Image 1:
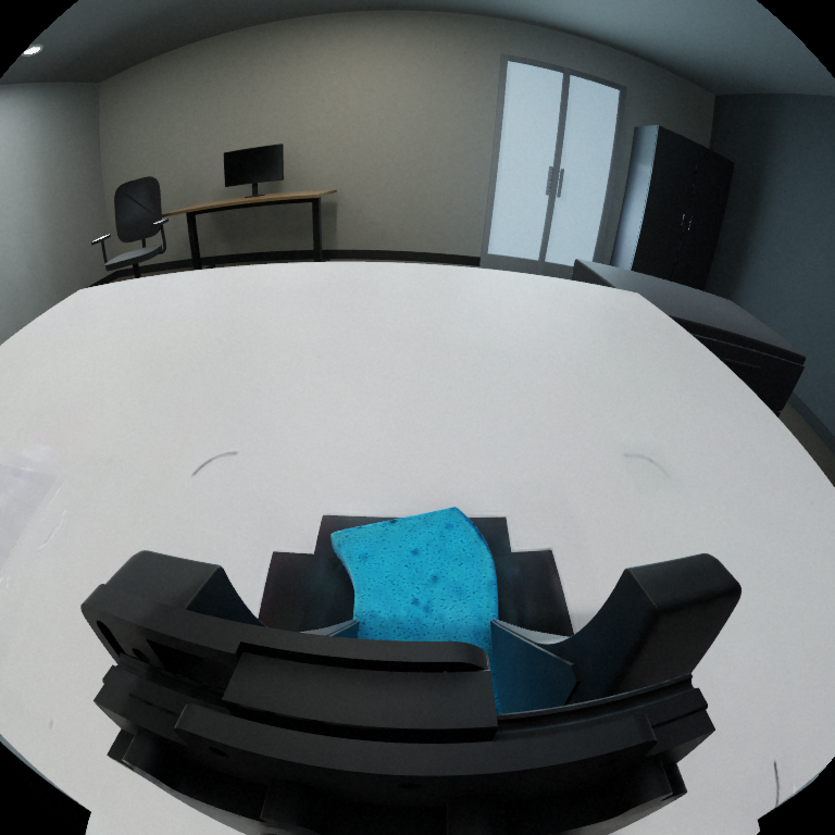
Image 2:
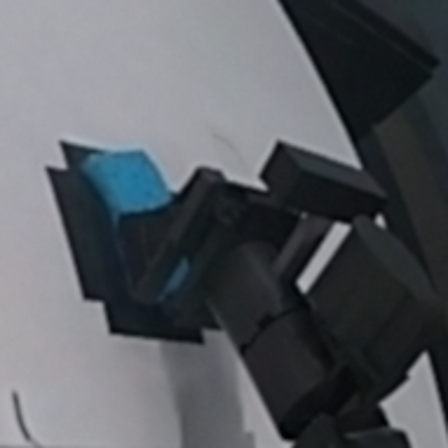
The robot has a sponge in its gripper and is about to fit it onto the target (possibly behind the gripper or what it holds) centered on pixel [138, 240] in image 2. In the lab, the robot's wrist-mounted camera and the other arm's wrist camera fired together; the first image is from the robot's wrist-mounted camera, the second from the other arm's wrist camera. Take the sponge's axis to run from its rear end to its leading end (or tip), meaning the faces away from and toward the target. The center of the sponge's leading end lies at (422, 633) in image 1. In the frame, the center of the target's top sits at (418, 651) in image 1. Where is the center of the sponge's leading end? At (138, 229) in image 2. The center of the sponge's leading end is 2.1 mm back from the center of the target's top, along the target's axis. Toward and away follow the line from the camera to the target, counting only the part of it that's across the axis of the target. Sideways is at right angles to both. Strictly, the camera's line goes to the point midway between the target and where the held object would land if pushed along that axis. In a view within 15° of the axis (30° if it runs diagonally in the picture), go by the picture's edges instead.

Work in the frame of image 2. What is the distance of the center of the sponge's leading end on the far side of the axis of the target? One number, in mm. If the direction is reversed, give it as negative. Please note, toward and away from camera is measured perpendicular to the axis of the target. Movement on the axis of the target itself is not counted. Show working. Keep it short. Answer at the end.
Image 2: leading end at (138, 229), target at (138, 240)
Image 1: leading end at (422, 633), target at (418, 651)
Let g be the gap along the axis, d the offset away from image 2's camera, and s the offset downward in image 2
s ≈ -6.1 mm
In image 2 it looks 5.1 mm out along the axis: 0.81 g + 0.58 d = 5.1
In image 1 it looks -0.1 mm across the axis (right is positive): 0.71 d + 0.7 s = -0.1
Solving: g = 2.1 mm, d = 5.9 mm
Answer: 5.9
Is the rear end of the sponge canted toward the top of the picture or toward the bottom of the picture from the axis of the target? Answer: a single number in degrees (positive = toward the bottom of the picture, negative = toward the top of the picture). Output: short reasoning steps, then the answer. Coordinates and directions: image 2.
Leading end at (138, 229)
10 mm back along its center line: (146, 222)
If it were straight, that would be at (146, 222)
The difference has a component of 0.0 px toward the bottom of the picture
At about 1.41 px/mm, that's 0.0 / 1.41 = 0.0 mm
Its rear end leans asin(0.0 / 10) = 0° that way
Answer: 0
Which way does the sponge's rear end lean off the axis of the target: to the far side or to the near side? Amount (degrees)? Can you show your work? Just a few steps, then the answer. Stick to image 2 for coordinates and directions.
If it were straight, the sponge would be seen about 55° from end-on
It's seen about 55° from end-on
Its rear end leans 55 - 55 = 0°
Answer: 0°
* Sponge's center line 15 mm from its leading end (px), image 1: (425, 622)
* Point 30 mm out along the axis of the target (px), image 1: (423, 630)
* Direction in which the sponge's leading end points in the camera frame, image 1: [-0.07, 0.79, 0.61]
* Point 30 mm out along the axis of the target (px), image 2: (163, 219)
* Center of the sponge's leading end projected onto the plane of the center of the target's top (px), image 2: (136, 230)
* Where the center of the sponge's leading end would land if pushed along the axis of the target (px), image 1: (422, 634)
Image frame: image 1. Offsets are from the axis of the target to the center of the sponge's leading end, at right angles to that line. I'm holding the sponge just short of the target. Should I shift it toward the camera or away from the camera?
I should shift it toward the camera.
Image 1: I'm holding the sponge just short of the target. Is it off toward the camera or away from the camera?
It's off away from the camera.
